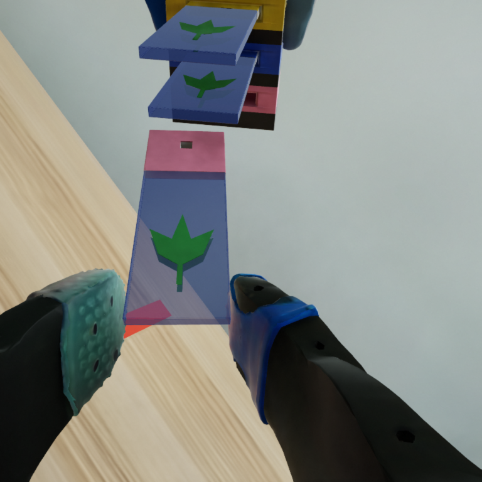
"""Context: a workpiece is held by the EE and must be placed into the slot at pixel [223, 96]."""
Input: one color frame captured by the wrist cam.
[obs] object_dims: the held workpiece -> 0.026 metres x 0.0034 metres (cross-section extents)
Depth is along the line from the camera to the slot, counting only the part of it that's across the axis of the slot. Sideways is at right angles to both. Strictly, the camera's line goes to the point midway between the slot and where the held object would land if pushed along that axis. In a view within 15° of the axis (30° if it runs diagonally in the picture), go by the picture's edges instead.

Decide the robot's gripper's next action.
Tilt the workpiece's tail end 14° left and 5° toward the camera, pivoting on its leading end. Move the workpiece 6.1 mm right and 4.5 mm toward the camera. Then guide it straight in.

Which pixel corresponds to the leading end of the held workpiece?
[187, 134]

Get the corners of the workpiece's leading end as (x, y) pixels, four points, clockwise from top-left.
[149, 129], [224, 131], [223, 139], [150, 137]

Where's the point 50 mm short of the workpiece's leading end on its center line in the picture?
[181, 241]

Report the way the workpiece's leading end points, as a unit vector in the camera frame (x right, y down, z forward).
[-0.05, -0.75, 0.66]

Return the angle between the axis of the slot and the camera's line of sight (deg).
22°

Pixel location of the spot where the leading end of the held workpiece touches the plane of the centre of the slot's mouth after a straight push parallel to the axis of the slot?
[205, 98]
